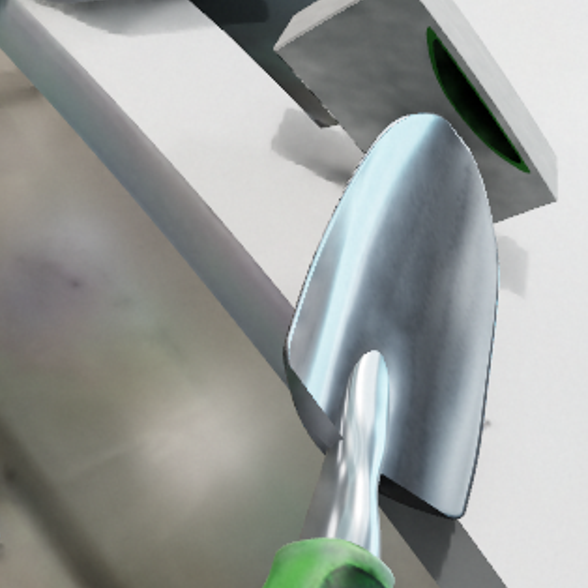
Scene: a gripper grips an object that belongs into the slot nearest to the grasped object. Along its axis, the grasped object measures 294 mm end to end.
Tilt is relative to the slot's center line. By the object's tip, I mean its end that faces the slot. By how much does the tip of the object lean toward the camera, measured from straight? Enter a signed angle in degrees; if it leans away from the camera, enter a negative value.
8°

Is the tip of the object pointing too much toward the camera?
Yes

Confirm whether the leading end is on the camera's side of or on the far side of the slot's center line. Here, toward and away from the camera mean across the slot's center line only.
far side

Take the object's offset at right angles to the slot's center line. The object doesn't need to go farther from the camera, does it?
No, it doesn't.

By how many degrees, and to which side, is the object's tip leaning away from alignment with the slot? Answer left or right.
5 degrees, right

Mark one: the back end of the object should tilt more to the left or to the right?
right

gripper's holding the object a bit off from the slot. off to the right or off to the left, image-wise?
to the left

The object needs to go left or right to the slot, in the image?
Right
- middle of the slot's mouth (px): [470, 107]
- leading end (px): [457, 134]
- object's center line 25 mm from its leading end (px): [443, 179]
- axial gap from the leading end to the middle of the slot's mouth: 1.2 cm
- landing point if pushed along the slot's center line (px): [460, 117]
